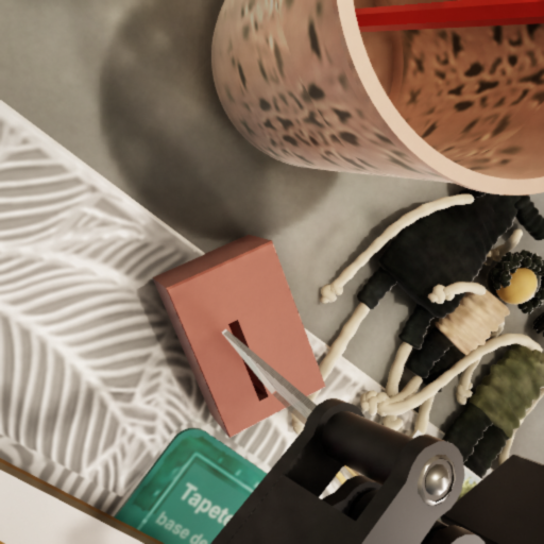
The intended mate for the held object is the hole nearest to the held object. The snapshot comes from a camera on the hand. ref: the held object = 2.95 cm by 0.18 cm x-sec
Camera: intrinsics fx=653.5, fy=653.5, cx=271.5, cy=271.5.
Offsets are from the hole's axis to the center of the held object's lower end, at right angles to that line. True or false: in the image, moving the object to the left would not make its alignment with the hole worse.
False

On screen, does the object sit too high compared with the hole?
Yes

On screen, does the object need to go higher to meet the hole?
No

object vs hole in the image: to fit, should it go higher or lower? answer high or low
low

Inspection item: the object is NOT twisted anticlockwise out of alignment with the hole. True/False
False

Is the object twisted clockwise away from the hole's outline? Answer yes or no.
No

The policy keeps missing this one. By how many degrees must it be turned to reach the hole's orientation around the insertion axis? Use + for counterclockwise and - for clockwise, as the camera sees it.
-16°
